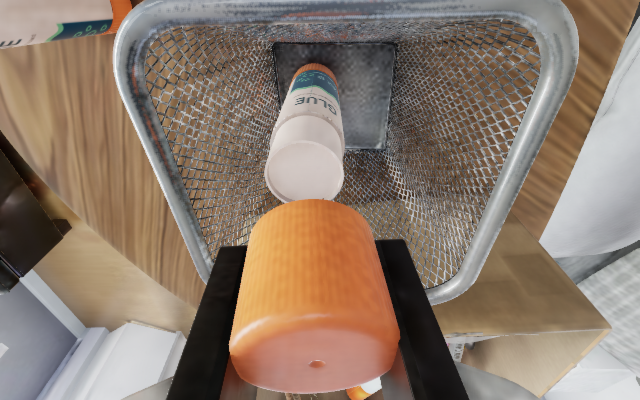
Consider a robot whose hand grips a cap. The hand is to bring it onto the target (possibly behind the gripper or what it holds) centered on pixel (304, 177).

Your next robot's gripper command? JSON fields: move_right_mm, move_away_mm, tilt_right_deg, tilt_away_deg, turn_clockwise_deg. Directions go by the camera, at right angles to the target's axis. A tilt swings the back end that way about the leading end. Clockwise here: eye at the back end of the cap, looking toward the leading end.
{"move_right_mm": -3.4, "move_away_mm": -1.6, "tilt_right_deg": -4, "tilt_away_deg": -1, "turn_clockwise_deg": 0}
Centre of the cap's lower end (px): (311, 246)
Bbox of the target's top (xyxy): [264, 140, 343, 207]
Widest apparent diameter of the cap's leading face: 123 px
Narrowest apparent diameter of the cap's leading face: 85 px
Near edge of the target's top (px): (306, 140)
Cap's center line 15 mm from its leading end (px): (314, 308)
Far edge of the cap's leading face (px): (307, 283)
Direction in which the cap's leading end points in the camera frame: [-0.06, -0.61, 0.79]
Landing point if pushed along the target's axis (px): (315, 182)
